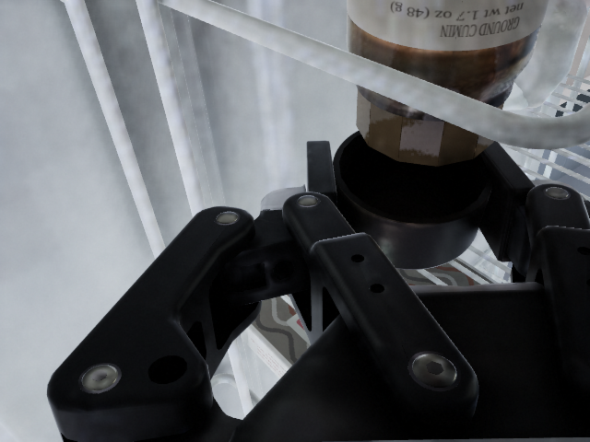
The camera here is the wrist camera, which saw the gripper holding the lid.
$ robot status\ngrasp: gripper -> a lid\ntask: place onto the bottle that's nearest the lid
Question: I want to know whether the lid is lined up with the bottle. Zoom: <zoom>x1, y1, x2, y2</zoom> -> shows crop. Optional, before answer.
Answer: <zoom>270, 70, 550, 350</zoom>
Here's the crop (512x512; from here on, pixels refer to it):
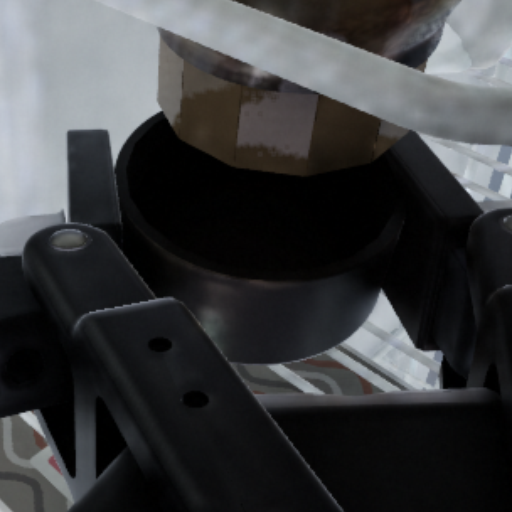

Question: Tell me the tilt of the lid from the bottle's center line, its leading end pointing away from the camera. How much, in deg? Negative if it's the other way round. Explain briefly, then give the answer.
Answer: Leading end at (258,177)
10 mm back along its center line: (250,225)
If it were straight, that would be at (252,226)
The difference has a component of 1.2 px further from the camera
At about 4.1 px/mm, that's 1.2 / 4.1 = 0.3 mm
Its rear end leans asin(0.3 / 10) = 2° that way, so its leading end points nearer to the camera
Answer: -2

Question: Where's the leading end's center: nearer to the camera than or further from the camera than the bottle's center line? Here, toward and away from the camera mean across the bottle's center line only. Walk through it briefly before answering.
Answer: Leading end at (258,177), bottle at (283,98)
Gap along the axis ≈ 6.5 mm
Pushed straight on, it lands at (263,142)
Its miss has a component of 44.9 px nearer to the camera
Scale that way ≈ 3.81 px/mm
Offset = 44.9 / 3.81 = 11.8 mm
Answer: nearer

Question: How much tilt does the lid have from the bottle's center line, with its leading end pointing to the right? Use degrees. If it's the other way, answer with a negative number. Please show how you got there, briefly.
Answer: Leading end at (258,177)
10 mm back along its center line: (250,225)
If it were straight, that would be at (252,226)
The difference has a component of 2.3 px to the left
At about 6.41 px/mm, that's 2.3 / 6.41 = 0.4 mm
Its rear end leans asin(0.4 / 10) = 2° that way, so its leading end points to the right
Answer: +2
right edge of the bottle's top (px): (413,110)
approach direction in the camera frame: [-0.05, -0.72, -0.69]
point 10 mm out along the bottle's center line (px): (275,150)
